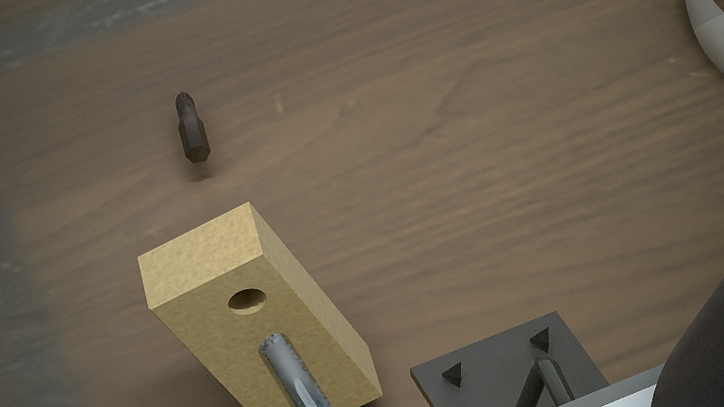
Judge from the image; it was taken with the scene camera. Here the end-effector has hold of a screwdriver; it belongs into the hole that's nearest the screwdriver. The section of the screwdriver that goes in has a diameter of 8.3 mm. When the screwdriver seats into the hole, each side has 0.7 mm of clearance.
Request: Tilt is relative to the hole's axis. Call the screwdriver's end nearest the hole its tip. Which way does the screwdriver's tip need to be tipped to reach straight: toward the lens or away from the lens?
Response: Toward the lens, by 8°.

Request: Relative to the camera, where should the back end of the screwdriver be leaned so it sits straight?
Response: Away from the camera

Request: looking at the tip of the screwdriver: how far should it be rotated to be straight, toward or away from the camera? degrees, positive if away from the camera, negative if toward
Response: -8°

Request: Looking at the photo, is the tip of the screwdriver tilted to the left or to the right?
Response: To the left.

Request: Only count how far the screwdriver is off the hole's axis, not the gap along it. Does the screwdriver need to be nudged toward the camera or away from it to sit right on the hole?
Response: Away from it

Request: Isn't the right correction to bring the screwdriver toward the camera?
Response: No

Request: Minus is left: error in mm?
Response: 3 mm
